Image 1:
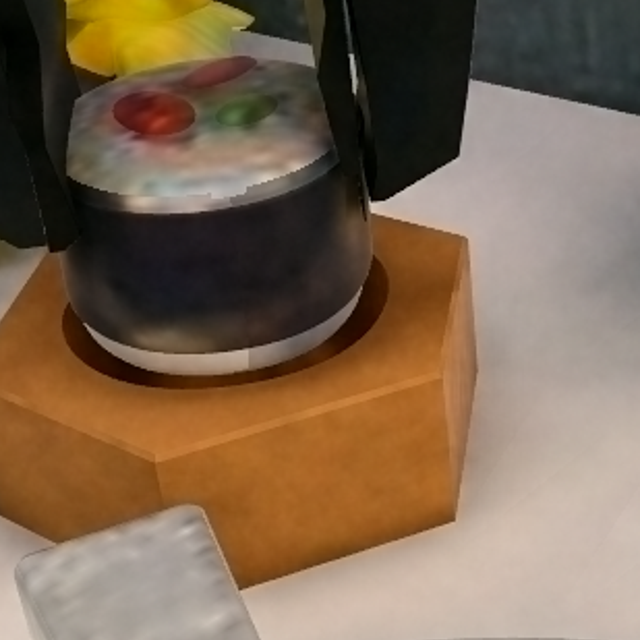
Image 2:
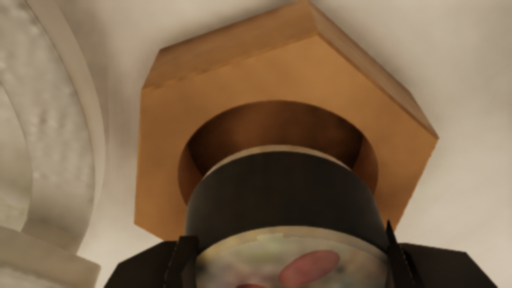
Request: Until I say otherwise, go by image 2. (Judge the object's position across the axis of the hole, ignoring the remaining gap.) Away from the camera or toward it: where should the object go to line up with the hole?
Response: Toward it
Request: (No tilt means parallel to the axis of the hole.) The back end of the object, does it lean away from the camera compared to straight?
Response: Yes
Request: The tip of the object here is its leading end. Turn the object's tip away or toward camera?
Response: away
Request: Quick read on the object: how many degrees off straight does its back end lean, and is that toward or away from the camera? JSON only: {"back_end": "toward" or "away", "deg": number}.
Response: {"back_end": "away", "deg": 3.8}
